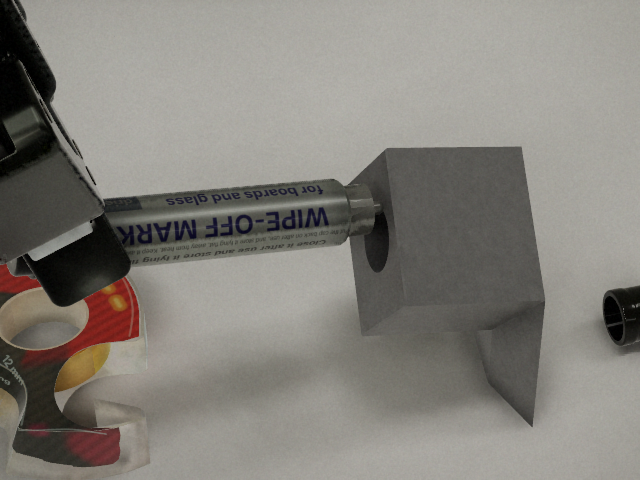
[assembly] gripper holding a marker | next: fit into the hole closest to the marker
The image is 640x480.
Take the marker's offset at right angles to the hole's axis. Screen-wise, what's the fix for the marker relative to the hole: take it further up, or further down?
Take it further down on the screen.
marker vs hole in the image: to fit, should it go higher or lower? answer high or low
low
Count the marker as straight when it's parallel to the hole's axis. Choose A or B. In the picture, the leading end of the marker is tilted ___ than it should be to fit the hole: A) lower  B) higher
B
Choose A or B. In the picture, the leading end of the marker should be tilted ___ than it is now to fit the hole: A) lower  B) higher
A
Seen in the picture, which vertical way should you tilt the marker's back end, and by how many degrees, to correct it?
Up, 4°
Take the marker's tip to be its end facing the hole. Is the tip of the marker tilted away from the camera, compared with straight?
Yes
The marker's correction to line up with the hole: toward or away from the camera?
Away
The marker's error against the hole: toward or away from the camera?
Toward
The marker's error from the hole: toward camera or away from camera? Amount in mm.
Toward camera, 10 mm.
